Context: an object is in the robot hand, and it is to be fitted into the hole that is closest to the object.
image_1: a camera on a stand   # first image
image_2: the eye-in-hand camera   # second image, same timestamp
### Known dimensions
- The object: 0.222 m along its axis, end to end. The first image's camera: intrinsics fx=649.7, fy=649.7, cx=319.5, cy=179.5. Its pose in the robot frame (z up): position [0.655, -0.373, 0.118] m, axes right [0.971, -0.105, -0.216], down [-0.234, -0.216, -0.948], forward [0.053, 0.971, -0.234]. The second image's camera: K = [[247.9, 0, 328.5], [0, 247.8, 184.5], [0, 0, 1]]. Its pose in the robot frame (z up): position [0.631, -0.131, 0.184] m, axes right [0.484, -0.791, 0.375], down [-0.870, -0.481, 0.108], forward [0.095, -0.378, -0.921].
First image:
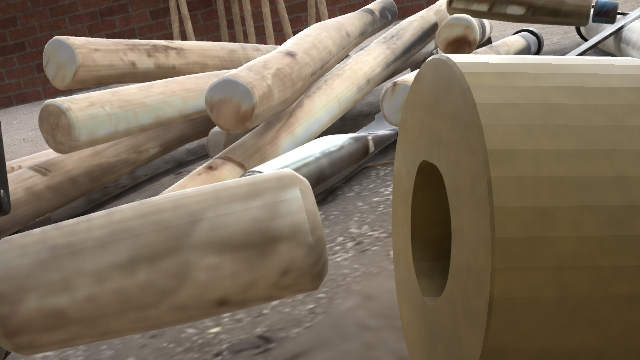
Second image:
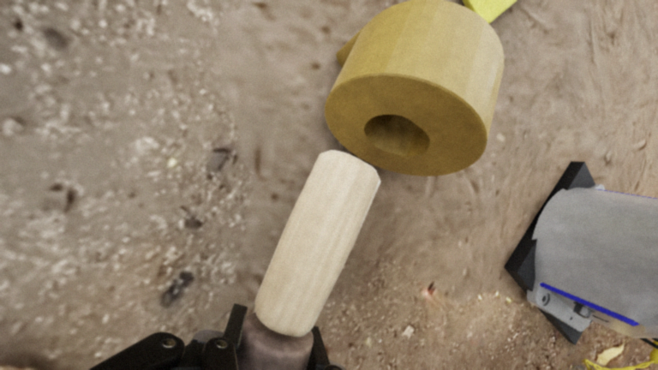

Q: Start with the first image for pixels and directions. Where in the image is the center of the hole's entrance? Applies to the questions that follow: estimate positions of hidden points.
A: [428, 230]
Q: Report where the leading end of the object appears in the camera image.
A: [317, 223]
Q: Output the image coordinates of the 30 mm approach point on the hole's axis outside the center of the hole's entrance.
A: [319, 231]
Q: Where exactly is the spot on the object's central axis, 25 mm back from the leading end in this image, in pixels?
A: [236, 244]
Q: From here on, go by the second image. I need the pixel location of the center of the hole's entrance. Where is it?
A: [395, 137]
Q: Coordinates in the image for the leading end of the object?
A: [350, 160]
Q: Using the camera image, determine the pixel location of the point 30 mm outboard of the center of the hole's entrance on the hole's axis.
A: [380, 179]
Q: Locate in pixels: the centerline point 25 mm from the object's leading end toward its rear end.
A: [334, 202]
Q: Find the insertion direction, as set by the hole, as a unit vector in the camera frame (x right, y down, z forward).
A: [0.38, -0.87, 0.31]
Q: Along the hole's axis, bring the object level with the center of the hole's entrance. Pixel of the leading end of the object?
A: [367, 119]
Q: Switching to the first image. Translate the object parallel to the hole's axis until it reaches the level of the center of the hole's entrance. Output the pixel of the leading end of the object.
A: [410, 222]
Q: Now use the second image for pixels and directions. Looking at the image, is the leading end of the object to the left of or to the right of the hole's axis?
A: Left
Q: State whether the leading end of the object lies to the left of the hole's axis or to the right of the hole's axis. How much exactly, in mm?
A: 19.4 mm left
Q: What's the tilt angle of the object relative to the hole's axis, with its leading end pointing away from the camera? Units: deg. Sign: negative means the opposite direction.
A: -14
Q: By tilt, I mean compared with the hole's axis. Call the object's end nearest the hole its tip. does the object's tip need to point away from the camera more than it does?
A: yes
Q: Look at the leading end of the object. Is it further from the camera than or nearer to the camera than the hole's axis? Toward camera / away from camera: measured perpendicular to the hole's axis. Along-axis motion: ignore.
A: Nearer
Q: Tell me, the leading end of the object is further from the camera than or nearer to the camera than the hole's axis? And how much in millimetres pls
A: 7.2 mm nearer
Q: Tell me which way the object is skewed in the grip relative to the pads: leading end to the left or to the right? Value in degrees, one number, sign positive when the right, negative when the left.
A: 0
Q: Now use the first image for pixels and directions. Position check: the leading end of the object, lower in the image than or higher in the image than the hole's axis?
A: Higher
